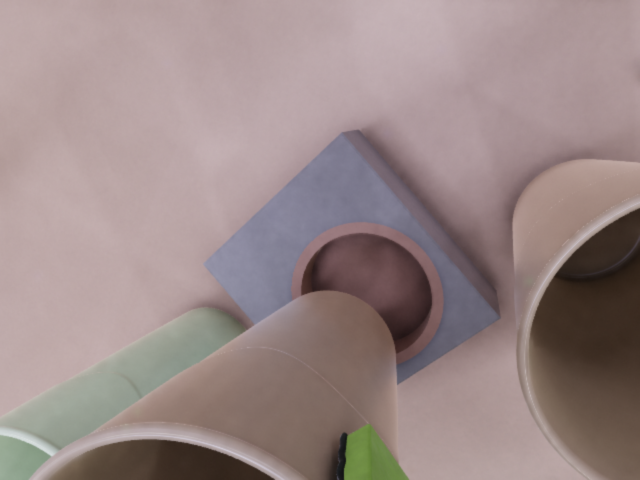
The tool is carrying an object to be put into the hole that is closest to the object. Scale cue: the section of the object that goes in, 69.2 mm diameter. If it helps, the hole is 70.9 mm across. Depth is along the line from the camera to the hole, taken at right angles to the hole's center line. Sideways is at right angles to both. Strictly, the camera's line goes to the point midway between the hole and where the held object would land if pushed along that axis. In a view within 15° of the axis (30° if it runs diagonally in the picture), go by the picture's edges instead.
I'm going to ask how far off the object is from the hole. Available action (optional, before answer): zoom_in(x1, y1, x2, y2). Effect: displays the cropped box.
zoom_in(100, 90, 490, 480)
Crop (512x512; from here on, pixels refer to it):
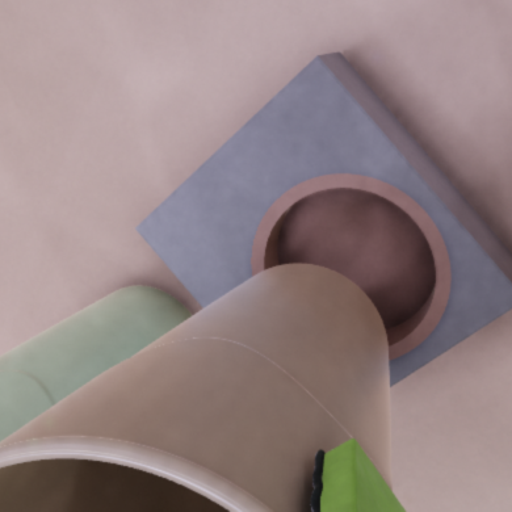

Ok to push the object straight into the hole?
No. Swing the object's tail end 7° away from the camera, pivoting on its leading end. Shift the object 1.0 mm right and 27.3 mm towards the camera. Then guide it straight in.
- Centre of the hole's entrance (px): [346, 272]
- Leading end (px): [303, 344]
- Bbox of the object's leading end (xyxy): [222, 262, 387, 423]
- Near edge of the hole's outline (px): [388, 199]
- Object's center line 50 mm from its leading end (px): [273, 400]
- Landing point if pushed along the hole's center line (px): [315, 323]
